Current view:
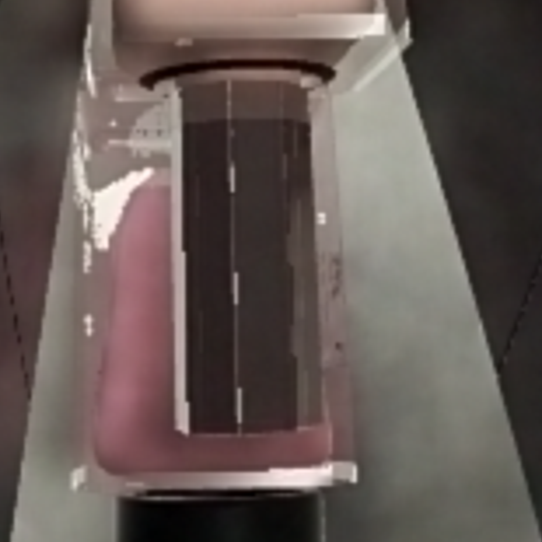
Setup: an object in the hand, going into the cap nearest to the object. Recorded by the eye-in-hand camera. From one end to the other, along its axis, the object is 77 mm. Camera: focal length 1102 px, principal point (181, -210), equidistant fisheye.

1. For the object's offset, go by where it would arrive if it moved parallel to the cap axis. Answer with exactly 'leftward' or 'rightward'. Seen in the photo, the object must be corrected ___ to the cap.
leftward
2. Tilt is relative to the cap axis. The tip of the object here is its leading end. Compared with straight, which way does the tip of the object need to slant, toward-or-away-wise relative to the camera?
Toward the camera
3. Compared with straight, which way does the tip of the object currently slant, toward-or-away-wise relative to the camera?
Away from the camera
